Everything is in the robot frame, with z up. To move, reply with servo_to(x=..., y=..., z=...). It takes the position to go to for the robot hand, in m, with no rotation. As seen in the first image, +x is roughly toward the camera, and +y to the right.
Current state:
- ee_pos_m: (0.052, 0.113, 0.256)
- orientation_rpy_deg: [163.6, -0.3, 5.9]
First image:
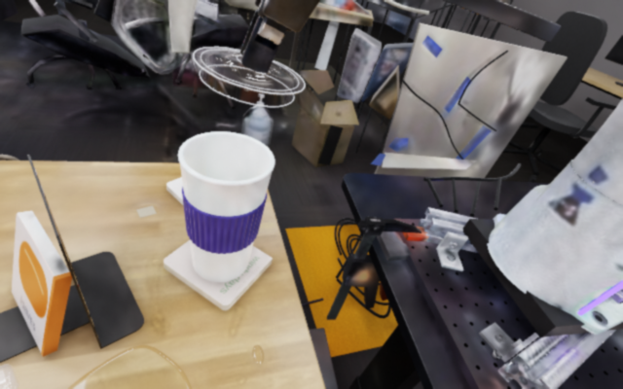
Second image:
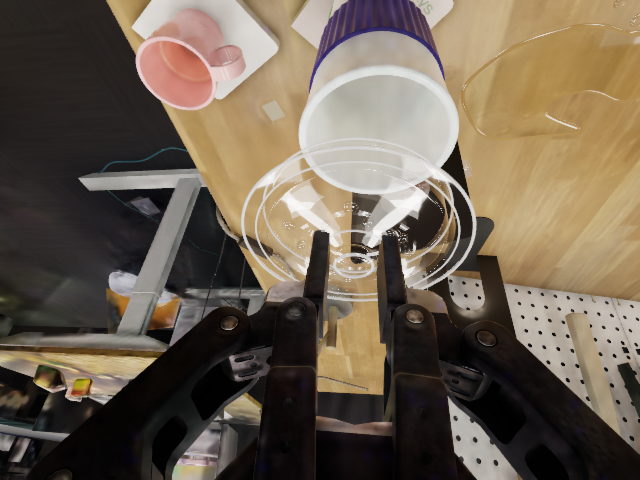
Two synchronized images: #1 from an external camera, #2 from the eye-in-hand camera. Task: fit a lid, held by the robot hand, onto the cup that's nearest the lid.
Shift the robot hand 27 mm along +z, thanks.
servo_to(x=0.052, y=0.113, z=0.283)
